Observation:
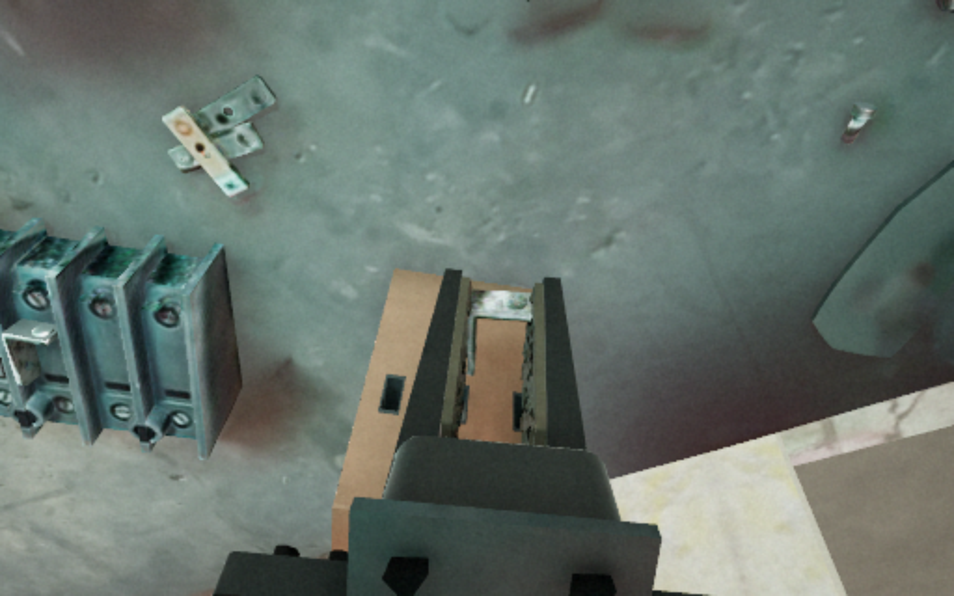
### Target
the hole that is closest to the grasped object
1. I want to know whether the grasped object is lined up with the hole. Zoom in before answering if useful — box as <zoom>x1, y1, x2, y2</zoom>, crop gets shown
<zoom>400, 270, 590, 460</zoom>
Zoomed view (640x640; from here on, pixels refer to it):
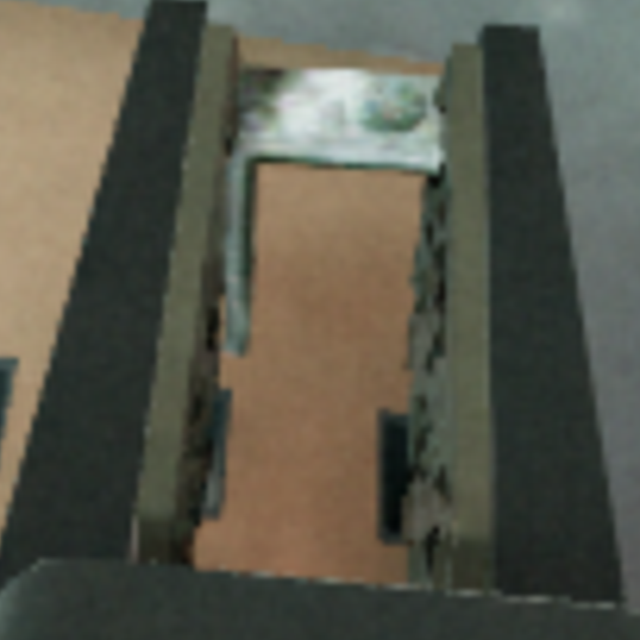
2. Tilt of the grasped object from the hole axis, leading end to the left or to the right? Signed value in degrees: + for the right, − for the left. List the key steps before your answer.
Leading end at [239, 327]
20 mm back along its center line: [245, 125]
If it were straight, that would be at [279, 130]
The difference has a component of 34.3 px to the left
At about 13.97 px/mm, that's 34.3 / 13.97 = 2.5 mm
Its rear end leans asin(2.5 / 20) = 7° that way, so its leading end points to the right
So: 7
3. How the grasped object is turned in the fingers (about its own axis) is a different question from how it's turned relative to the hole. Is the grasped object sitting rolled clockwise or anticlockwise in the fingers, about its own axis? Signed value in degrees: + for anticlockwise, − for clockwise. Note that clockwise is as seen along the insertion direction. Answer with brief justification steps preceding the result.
Across its leading end, its midline runs from [226, 326] to [251, 328]
Square in the fingers, that would run from [226, 326] to [251, 328]
So it's rolled about 0°
So: 0
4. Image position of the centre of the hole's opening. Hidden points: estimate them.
[193, 447]
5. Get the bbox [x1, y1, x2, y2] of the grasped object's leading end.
[222, 287, 255, 369]
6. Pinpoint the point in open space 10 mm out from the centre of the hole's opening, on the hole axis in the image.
[209, 362]
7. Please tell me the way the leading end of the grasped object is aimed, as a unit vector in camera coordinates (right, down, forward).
[-0.03, 0.79, 0.61]
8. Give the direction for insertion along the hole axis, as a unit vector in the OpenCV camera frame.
[-0.15, 0.77, 0.62]
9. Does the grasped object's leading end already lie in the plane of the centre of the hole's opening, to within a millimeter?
No
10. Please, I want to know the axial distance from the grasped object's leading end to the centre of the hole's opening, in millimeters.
14.3 mm
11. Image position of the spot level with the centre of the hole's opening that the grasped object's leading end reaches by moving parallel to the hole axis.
[213, 451]
